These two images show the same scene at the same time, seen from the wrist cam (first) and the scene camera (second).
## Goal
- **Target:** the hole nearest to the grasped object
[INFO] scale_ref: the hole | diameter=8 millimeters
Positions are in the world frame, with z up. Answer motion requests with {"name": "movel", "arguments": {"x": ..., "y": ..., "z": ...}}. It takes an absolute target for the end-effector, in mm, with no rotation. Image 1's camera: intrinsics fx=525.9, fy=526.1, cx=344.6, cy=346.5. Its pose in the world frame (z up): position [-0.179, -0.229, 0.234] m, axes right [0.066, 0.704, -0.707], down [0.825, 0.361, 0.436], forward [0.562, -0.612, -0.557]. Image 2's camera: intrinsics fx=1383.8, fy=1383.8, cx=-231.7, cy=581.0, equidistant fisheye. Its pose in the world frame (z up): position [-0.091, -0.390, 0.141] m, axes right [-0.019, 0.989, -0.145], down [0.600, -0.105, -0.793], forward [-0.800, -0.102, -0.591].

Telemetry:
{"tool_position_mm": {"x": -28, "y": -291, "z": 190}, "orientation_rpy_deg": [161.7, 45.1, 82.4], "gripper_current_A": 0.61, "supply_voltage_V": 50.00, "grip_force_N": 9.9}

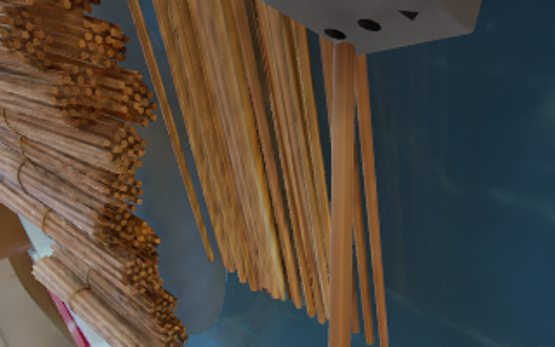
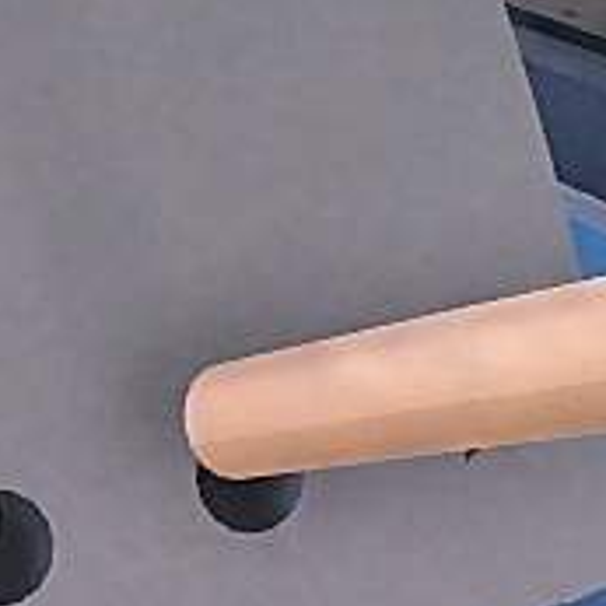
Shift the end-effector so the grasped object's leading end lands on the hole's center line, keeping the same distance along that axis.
{"name": "movel", "arguments": {"x": -26, "y": -287, "z": 186}}
